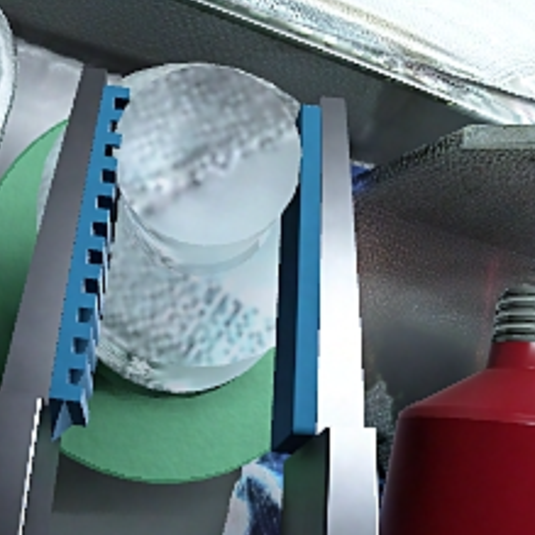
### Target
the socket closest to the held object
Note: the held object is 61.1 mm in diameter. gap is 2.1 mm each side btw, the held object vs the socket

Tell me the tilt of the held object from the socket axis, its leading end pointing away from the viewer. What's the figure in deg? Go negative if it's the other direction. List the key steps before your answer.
Leading end at (179, 280)
50 mm back along its center line: (188, 242)
If it were straight, that would be at (242, 253)
The difference has a component of 42.9 px toward the viewer
At about 4.4 px/mm, that's 42.9 / 4.4 = 9.7 mm
Its tail end leans asin(9.7 / 50) = 11° that way, so its leading end points away from the viewer
=> 11
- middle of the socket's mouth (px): (171, 284)
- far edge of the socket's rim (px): (267, 242)
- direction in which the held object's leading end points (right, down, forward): [-0.09, 0.39, 0.91]
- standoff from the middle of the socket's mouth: 9.3 mm
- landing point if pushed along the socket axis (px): (170, 284)
